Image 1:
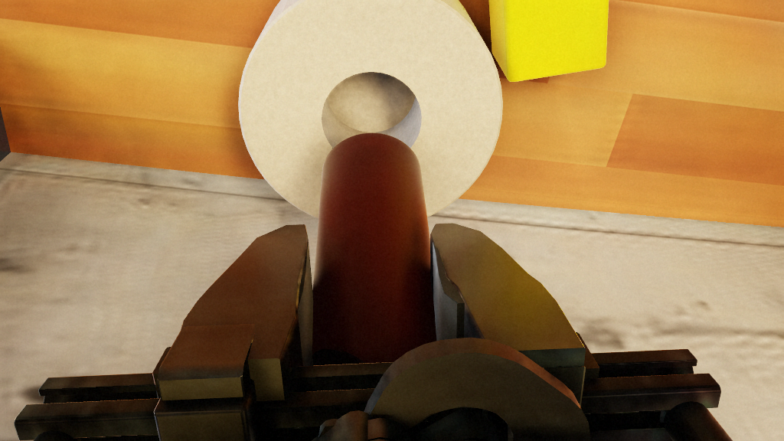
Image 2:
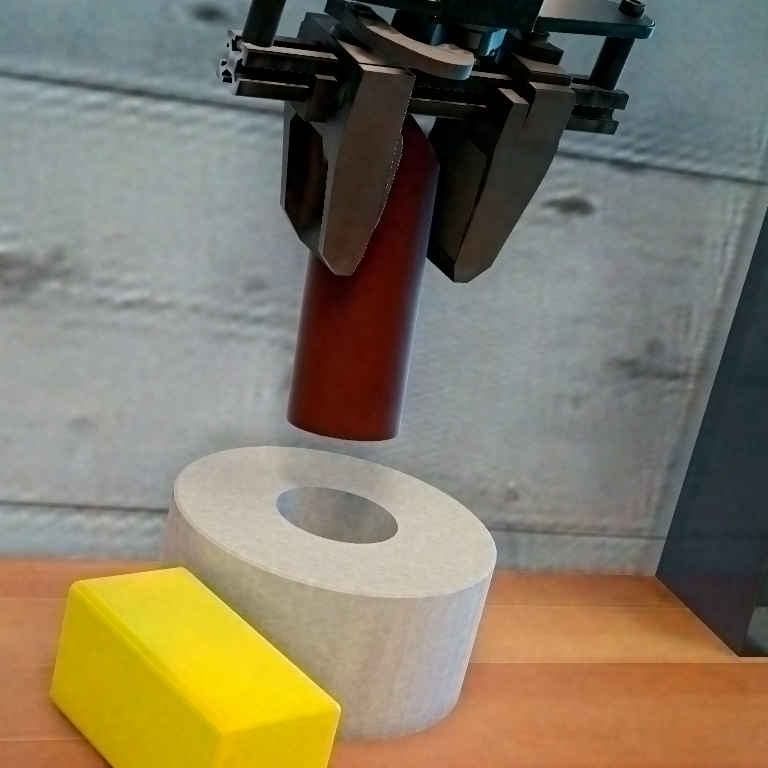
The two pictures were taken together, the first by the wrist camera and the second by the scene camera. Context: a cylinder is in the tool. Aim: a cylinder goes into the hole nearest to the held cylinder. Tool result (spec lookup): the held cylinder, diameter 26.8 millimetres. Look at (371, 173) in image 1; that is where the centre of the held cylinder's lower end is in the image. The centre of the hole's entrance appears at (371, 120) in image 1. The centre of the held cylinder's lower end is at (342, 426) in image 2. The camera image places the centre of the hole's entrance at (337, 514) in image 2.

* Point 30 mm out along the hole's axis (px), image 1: (372, 168)
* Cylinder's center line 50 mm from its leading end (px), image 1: (375, 316)
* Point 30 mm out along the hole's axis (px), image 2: (365, 397)
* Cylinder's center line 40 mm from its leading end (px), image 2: (366, 258)
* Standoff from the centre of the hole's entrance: 19.6 mm
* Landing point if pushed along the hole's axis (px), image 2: (324, 501)
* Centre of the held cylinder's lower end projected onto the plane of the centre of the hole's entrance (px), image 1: (371, 142)

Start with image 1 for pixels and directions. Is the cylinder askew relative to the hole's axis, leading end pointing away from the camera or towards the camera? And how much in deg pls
Towards, 8°

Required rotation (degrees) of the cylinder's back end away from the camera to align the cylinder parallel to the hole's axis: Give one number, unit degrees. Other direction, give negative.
-8

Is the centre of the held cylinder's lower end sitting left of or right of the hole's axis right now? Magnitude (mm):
Left, 0.3 mm

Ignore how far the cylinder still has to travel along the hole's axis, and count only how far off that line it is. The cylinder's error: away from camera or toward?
Away from the camera.

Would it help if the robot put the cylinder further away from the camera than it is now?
No

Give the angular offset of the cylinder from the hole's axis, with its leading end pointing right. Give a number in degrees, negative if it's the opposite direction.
0
